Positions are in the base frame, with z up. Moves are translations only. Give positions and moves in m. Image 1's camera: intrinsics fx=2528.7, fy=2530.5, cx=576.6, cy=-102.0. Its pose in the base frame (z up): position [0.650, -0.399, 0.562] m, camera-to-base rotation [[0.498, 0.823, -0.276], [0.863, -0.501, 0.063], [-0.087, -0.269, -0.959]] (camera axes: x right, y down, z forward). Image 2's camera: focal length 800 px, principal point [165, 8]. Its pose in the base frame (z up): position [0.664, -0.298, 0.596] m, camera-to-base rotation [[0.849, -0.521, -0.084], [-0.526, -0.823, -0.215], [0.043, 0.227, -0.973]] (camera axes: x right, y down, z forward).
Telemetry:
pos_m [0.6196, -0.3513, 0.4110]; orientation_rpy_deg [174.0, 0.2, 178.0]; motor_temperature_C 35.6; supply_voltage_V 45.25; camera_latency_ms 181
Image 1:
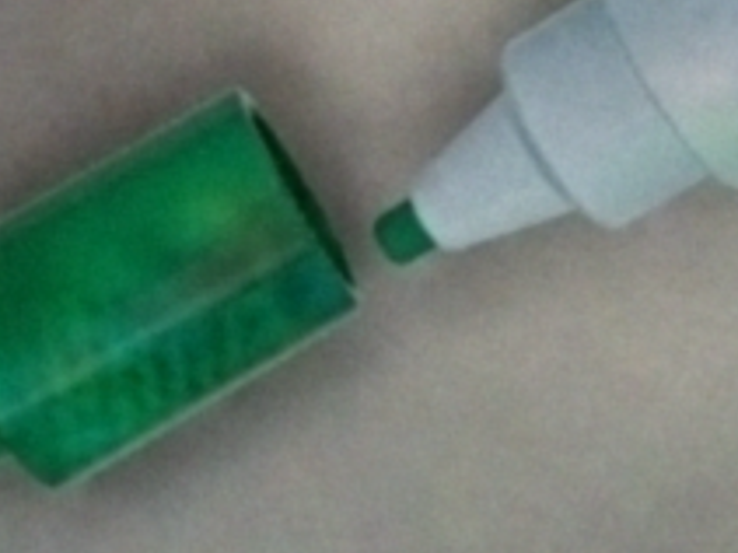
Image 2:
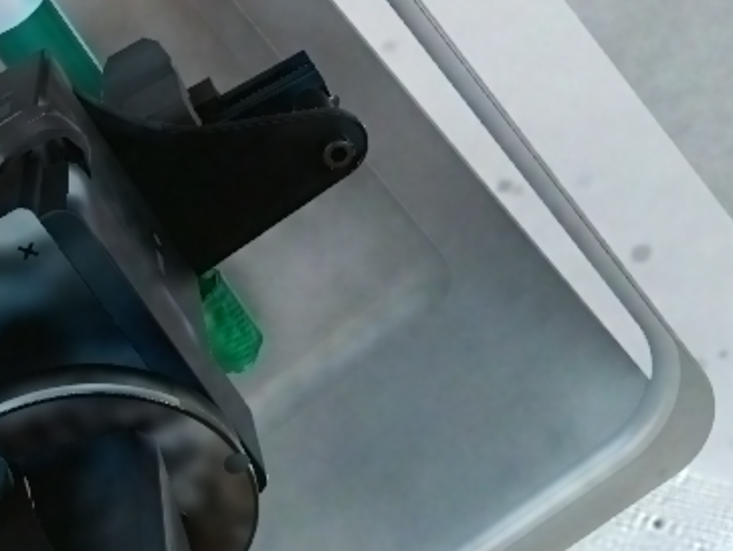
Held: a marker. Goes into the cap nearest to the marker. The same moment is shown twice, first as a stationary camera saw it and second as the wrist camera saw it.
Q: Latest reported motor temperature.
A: 35.6 C
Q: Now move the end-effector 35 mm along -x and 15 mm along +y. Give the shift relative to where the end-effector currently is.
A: [-0.0350, 0.0150, 0.0000]
